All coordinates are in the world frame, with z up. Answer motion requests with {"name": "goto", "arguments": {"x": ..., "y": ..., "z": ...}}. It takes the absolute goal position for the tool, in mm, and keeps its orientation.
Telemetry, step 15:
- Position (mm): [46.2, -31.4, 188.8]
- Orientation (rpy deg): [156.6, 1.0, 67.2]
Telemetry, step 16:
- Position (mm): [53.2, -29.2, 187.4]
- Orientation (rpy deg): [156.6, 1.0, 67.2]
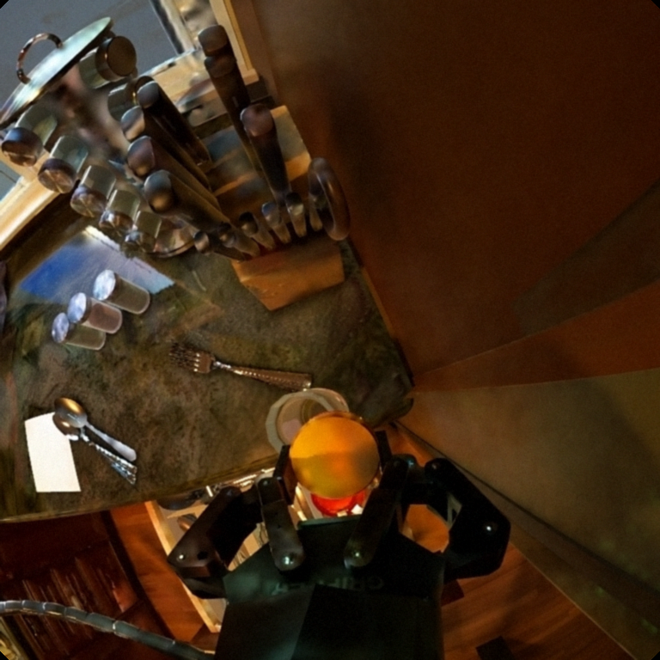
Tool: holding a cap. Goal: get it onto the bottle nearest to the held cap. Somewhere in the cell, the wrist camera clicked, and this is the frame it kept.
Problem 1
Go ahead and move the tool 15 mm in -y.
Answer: {"name": "goto", "arguments": {"x": 53.2, "y": -44.2, "z": 187.4}}
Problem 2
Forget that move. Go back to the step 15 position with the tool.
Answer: {"name": "goto", "arguments": {"x": 46.2, "y": -31.4, "z": 188.8}}
